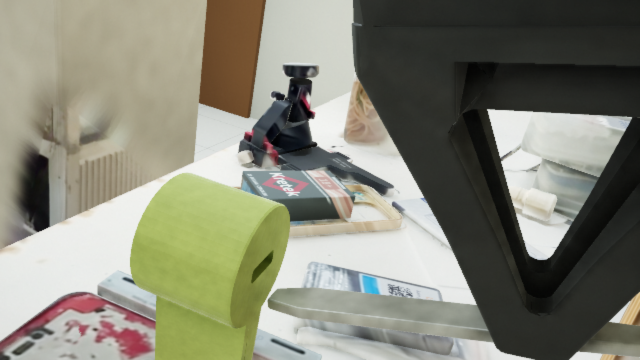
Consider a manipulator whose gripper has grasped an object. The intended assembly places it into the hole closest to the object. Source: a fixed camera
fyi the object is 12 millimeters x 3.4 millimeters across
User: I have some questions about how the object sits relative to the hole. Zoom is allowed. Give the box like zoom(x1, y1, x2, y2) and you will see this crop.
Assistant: zoom(210, 160, 410, 360)
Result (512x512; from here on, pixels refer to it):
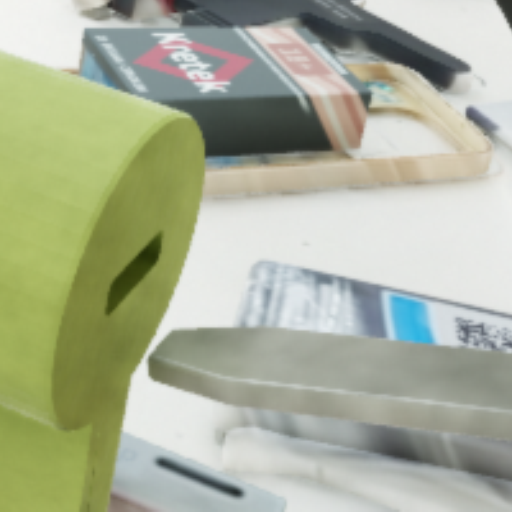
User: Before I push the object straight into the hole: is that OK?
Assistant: No. Swing the object's tail end 13.3 degrees toward the bottom of the picture and 12.6 degrees to the far side, pivoting on its leading end. Move the object 0.73 cm toward the top of the picture and 0.61 cm to the near side. Then push it straight in.
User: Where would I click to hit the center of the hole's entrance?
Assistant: [135, 272]
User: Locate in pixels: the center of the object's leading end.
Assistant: [158, 353]
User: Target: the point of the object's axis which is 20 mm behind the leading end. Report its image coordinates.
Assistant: [326, 373]
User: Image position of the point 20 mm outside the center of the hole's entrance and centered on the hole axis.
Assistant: [305, 337]
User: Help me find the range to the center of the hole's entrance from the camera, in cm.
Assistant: 14.6 cm
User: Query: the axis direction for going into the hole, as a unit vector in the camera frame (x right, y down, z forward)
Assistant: [-0.92, -0.30, 0.25]
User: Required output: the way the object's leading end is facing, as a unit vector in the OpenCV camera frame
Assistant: [-0.92, -0.01, 0.39]
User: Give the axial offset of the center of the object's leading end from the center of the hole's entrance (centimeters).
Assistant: 0.41
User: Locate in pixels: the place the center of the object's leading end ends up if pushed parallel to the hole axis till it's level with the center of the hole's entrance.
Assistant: [125, 340]
